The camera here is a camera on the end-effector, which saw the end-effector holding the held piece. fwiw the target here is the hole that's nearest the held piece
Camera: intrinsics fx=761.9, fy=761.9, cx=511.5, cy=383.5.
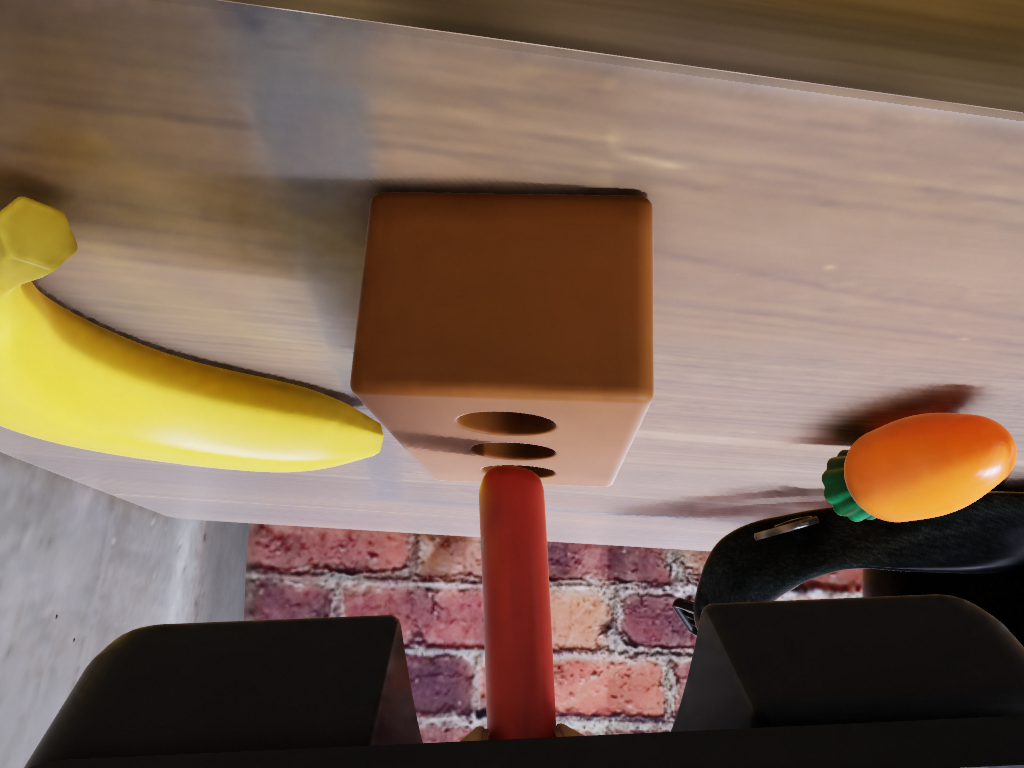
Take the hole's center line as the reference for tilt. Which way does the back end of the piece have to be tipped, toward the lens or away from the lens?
Away from the lens
